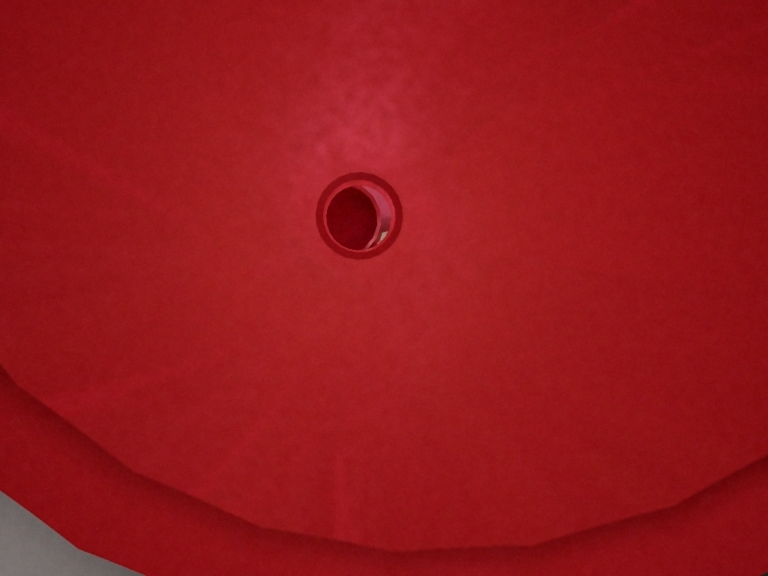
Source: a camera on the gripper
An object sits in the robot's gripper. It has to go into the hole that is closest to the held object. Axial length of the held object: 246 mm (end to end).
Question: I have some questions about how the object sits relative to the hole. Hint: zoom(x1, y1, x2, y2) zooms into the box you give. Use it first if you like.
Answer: zoom(250, 110, 460, 320)
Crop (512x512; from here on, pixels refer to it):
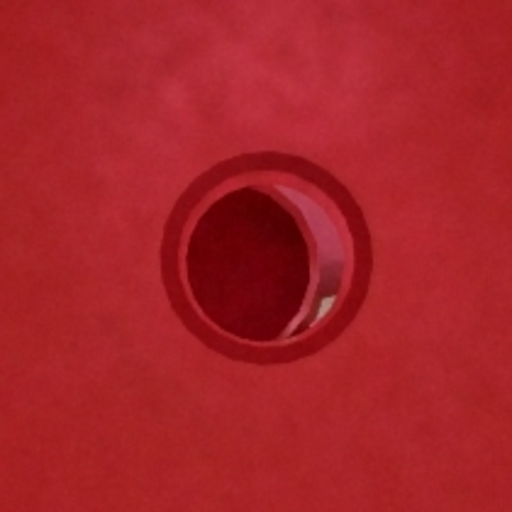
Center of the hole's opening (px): (226, 266)
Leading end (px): (265, 263)
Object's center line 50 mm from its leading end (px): (268, 252)
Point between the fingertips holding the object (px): (276, 427)
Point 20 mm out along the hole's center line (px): (227, 264)
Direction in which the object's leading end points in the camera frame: [-0.04, -0.07, 1.00]
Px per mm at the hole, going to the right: 8.7

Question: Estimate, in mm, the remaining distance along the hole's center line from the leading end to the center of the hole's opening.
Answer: Can't tell exactly from nearly end-on: probably 0 to 18 mm. A side view would help.
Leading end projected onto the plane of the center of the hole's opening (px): (264, 263)
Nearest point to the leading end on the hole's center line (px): (226, 266)

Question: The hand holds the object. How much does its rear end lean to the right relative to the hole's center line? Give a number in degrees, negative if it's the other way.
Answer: -1.1

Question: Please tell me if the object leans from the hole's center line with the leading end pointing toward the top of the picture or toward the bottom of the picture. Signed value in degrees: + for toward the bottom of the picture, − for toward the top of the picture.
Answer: 0.2
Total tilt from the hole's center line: 1.1°
